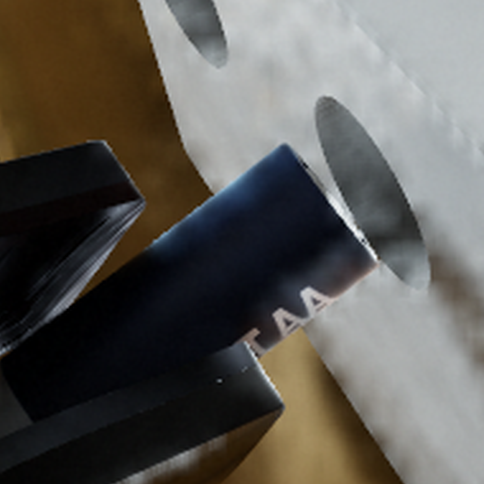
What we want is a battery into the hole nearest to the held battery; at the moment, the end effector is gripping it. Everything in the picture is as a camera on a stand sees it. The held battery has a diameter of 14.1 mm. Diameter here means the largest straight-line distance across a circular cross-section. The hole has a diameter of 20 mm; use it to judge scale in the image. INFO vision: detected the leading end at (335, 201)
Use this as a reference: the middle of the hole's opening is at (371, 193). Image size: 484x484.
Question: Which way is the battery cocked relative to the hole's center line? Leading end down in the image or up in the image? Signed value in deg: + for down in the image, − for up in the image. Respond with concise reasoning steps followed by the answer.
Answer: Leading end at (335, 201)
20 mm back along its center line: (158, 336)
If it were straight, that would be at (139, 306)
The difference has a component of 36.7 px down in the image
At about 11.3 px/mm, that's 36.7 / 11.3 = 3.2 mm
Its back end leans asin(3.2 / 20) = 9° that way, so its leading end points up in the image
Answer: -9
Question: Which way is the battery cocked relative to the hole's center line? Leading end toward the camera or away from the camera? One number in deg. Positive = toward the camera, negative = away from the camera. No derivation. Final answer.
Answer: 16
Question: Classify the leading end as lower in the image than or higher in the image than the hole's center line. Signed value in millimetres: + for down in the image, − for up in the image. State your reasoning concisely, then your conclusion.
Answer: Leading end at (335, 201), hole at (371, 193)
Gap along the axis ≈ 3.8 mm
Pushed straight in, it lands at (371, 181)
Its miss has a component of 10.0 px up in the image
Scale that way ≈ 11.03 px/mm
Offset = 10.0 / 11.03 = 0.9 mm
Answer: -0.9
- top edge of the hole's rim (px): (319, 96)
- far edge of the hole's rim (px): (346, 206)
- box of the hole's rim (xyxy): [314, 95, 429, 289]
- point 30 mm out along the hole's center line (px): (78, 350)
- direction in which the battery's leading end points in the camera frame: [0.79, -0.61, 0.00]
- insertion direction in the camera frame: [0.84, -0.46, 0.29]
